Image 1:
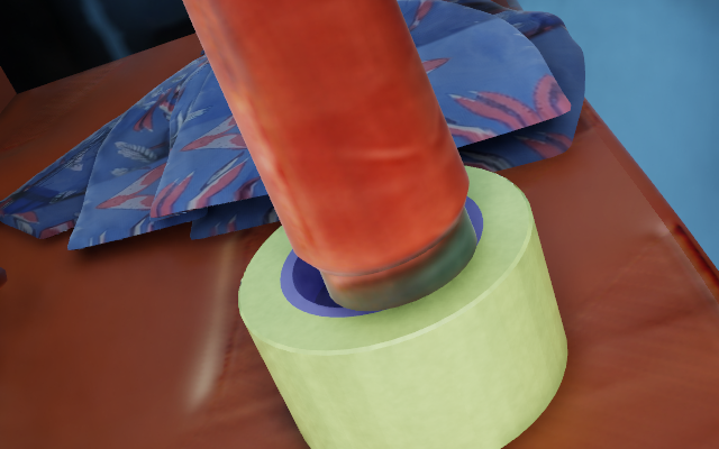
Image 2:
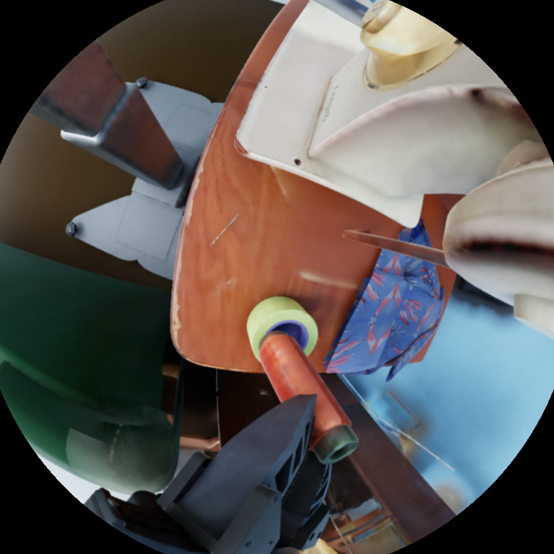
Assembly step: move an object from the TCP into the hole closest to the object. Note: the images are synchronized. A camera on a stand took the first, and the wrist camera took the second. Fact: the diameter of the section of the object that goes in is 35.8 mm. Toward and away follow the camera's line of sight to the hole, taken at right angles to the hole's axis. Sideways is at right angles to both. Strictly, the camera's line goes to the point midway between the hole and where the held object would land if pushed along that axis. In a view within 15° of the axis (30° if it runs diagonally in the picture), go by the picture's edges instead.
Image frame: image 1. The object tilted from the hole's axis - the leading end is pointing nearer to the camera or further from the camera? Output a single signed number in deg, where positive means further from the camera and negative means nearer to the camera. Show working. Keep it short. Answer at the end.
If it were straight, the object would be seen about 57° from end-on
It's seen about 60° from end-on
Its rear end leans 60 - 57 = 3° further from the camera, so its leading end points nearer to the camera
So: -3
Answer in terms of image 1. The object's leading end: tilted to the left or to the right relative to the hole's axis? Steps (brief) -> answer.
Leading end at (401, 260)
50 mm back along its center line: (304, 30)
If it were straight, that would be at (314, 31)
The difference has a component of 8.9 px to the left
At about 5.8 px/mm, that's 8.9 / 5.8 = 1.5 mm
Its rear end leans asin(1.5 / 50) = 2° that way, so its leading end points to the right
So: right
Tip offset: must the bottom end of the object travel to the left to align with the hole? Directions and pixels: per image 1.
yes
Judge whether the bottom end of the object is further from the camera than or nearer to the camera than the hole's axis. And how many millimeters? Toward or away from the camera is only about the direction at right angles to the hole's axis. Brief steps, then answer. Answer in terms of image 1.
Image 1: leading end at (401, 260), hole at (379, 246)
Image 2: leading end at (275, 345), hole at (286, 341)
Let g be the gap along the axis, d the offset away from image 1's camera, and s the offset to the right in image 1
s ≈ 3.1 mm
In image 1 it looks -4.2 mm out along the axis: 0.85 g + 0.52 d - 0.01 s = -4.2
In image 2 it looks -10.8 mm across the axis (right is positive): 0.84 d - 0.54 s = -10.8
Solving: g = 1.7 mm, d = -10.9 mm
So: nearer, 10.9 mm
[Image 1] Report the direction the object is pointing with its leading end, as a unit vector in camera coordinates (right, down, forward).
[0.36, 0.82, 0.45]
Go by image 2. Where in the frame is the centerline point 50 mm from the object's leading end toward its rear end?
(296, 379)
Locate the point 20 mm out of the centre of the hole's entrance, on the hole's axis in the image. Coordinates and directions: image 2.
(293, 353)
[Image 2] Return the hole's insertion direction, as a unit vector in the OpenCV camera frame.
[-0.25, -0.24, 0.94]
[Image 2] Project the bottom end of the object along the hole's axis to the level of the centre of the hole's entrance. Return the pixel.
(274, 344)
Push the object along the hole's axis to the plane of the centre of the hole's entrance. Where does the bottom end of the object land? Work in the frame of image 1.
(403, 267)
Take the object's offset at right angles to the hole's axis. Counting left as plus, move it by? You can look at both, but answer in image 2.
-11.0 mm
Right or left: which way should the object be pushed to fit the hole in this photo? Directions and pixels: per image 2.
It should be pushed to the right.
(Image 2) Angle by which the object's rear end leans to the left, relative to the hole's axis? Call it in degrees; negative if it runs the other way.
-4
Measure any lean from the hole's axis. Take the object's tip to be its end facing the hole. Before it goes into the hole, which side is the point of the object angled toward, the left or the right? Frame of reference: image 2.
It's angled toward the left.
